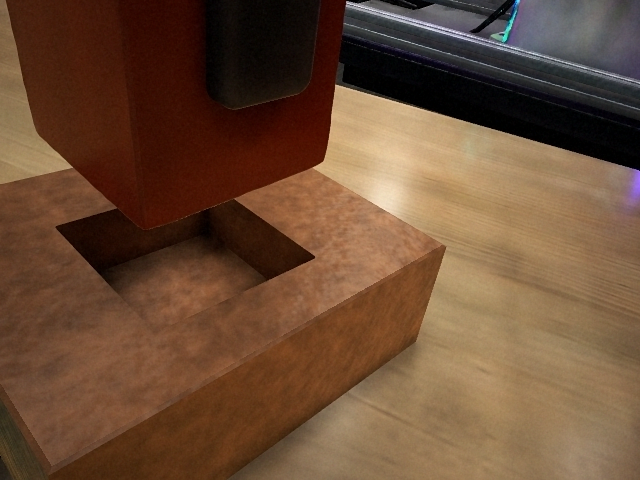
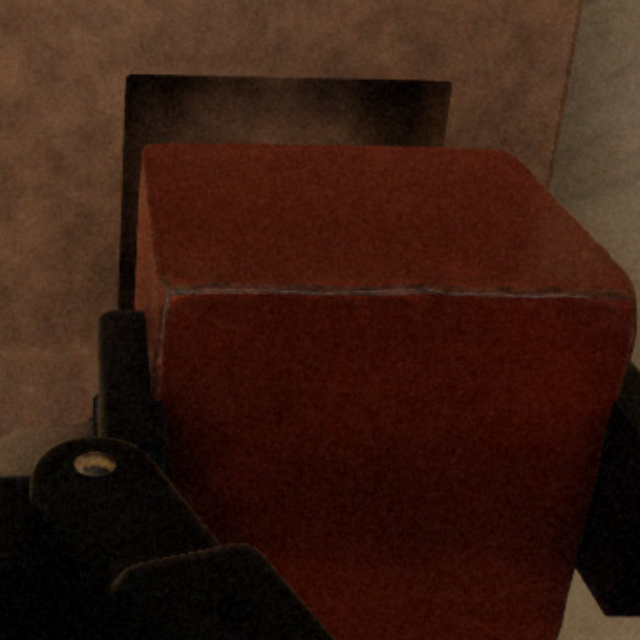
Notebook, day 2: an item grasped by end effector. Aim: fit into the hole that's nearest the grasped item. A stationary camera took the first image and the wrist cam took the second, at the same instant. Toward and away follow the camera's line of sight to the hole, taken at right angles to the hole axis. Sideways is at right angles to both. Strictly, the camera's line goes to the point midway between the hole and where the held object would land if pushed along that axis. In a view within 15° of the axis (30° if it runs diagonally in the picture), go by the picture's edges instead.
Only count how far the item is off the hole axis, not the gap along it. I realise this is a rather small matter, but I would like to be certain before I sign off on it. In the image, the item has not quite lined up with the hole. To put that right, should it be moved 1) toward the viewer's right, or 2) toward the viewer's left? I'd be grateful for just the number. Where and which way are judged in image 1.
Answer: 1
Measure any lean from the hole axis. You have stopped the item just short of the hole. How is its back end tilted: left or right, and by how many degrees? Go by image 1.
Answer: Left, 2.3°
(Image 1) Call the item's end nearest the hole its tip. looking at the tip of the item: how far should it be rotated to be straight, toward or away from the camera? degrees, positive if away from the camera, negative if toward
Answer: -3.2°
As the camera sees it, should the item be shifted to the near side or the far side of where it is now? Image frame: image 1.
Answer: the far side
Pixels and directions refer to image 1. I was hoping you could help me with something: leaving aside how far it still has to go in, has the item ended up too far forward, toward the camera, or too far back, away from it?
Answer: forward
